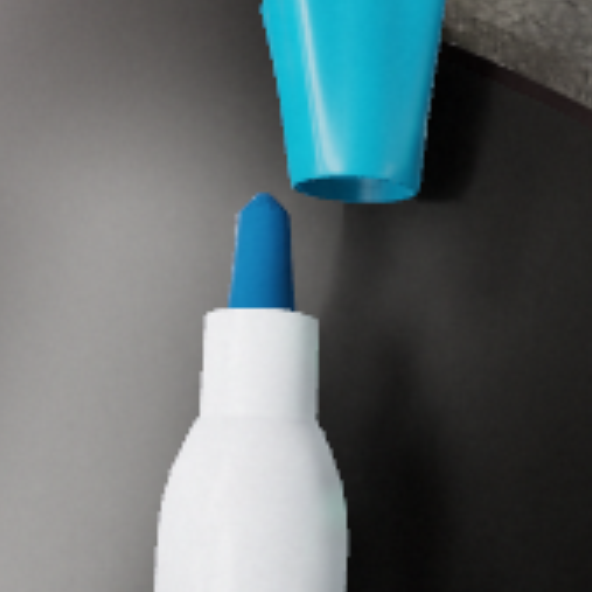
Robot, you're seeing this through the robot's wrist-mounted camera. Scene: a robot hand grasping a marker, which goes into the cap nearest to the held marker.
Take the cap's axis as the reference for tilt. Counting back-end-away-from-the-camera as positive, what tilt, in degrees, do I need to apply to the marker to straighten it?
7 degrees

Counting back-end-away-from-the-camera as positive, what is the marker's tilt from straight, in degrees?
-7 degrees
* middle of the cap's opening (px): (355, 190)
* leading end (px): (264, 196)
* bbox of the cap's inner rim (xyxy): [298, 177, 411, 201]
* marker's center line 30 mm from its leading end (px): (254, 515)
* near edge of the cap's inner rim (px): (358, 177)
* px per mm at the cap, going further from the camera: 2.2
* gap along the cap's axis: 2 mm
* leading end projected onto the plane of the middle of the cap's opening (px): (264, 176)
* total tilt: 7°
